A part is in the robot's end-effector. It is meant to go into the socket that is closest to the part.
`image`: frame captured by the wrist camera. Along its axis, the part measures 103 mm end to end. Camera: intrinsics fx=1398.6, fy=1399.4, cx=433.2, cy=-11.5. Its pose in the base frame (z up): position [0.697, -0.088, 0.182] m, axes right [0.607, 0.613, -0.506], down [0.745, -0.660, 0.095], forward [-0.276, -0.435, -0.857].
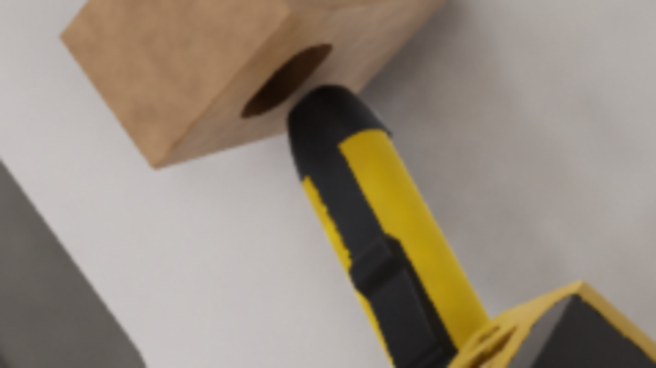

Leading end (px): (315, 101)
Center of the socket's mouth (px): (286, 81)
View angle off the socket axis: 73°
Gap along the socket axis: 2 mm
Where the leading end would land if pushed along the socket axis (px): (307, 90)

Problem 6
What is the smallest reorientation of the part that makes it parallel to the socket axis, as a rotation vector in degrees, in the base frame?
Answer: [0, 13, 1]

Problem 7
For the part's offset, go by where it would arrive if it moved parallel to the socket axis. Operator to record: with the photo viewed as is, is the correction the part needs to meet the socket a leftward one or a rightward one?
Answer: Leftward

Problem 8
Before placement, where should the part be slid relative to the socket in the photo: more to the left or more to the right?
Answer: It should be slid more to the left.

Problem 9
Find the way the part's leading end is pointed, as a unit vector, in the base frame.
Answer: [-0.97, 0.02, -0.23]

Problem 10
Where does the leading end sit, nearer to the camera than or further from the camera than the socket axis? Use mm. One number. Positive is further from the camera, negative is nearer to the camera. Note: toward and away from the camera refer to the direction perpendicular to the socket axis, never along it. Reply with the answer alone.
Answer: 10

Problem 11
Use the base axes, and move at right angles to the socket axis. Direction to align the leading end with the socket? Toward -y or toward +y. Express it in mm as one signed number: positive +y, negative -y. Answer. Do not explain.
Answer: 4

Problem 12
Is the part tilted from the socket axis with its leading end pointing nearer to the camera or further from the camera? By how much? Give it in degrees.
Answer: Further, 10°

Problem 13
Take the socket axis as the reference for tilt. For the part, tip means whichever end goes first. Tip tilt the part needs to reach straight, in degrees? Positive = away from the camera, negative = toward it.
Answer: -10°

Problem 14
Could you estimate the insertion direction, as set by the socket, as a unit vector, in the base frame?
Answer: [-1.00, 0.00, 0.00]
